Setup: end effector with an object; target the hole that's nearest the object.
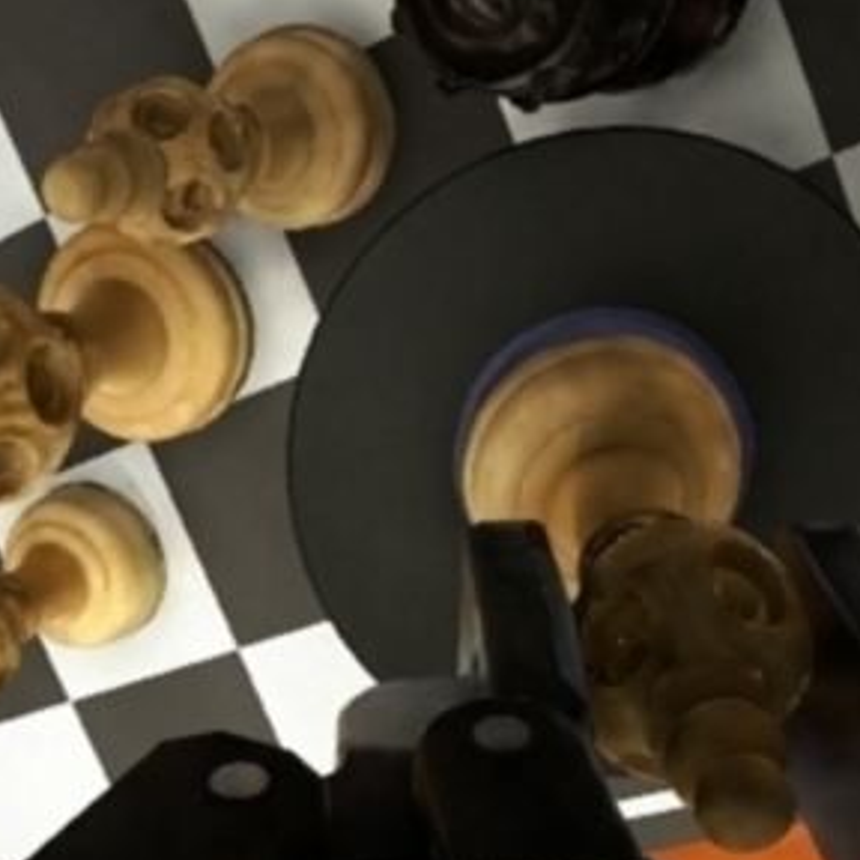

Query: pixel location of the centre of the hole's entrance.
(601, 457)
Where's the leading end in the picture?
(595, 460)
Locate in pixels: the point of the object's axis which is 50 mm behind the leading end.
(694, 694)
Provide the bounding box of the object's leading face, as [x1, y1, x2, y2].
[462, 331, 729, 578]
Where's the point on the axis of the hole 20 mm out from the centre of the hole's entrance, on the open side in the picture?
(593, 450)
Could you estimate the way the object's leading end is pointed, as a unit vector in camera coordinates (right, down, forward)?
[0.00, -0.52, 0.86]
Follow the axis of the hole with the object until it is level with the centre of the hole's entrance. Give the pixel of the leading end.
(598, 463)
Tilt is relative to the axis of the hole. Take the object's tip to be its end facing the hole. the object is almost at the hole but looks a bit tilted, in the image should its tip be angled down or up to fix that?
its tip should be angled down.
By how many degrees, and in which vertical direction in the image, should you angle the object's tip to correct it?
25° down
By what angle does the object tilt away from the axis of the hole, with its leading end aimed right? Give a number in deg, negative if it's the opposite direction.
-12
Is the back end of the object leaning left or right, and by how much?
Right, 12°
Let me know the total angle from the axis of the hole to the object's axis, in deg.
28°
